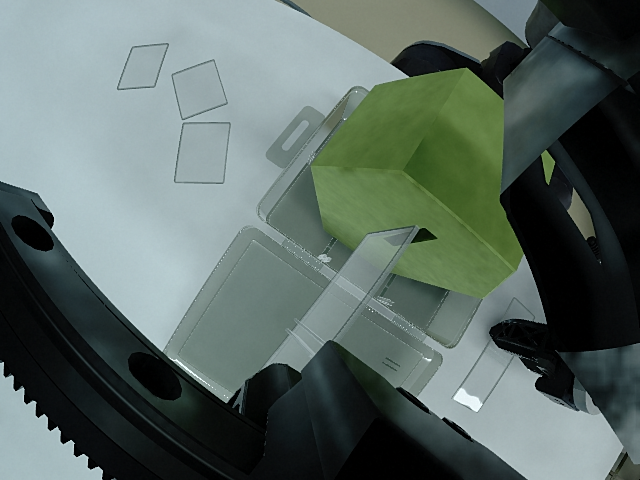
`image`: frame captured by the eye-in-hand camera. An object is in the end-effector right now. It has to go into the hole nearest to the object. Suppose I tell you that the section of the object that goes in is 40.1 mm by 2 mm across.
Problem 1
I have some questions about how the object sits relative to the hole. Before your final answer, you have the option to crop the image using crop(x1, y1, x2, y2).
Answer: crop(230, 130, 530, 430)
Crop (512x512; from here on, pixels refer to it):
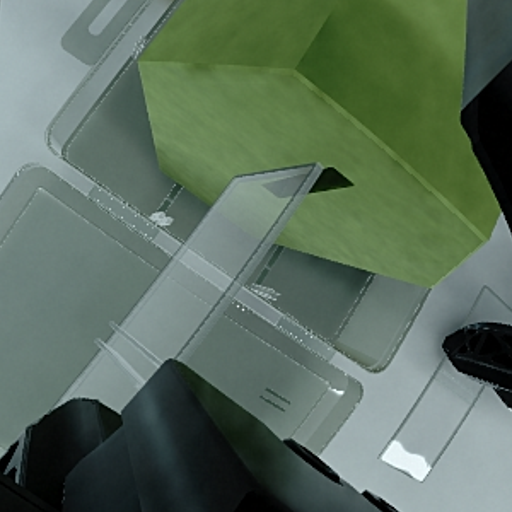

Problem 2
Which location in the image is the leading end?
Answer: [273, 172]

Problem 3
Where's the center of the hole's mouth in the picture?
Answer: [301, 185]

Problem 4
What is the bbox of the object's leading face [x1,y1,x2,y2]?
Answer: [233, 161, 324, 180]

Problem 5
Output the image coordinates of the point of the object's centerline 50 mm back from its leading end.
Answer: [145, 342]

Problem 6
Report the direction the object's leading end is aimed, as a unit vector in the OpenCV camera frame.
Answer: [0.61, -0.76, 0.23]

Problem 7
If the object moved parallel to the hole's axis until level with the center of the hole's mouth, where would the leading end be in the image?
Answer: [280, 161]

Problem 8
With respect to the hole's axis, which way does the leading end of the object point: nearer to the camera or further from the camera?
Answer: further

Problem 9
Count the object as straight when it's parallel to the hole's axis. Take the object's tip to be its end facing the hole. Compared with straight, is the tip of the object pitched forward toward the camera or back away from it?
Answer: The tip is pitched back away from the camera.

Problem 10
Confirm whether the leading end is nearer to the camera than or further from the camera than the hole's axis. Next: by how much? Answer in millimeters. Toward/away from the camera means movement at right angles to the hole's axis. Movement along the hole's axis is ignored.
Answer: nearer, 7.0 mm

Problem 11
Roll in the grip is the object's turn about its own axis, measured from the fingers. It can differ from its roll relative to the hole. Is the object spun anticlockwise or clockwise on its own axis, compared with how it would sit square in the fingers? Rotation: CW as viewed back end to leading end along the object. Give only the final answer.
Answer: clockwise

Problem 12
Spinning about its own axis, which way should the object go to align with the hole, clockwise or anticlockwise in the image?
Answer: It should go anticlockwise.

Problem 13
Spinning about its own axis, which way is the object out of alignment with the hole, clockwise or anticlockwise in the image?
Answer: It's out clockwise.

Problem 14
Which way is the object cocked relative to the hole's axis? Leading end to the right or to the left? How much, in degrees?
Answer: right, 3°

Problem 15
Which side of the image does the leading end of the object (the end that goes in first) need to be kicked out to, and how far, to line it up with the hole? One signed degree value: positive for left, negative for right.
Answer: 3°
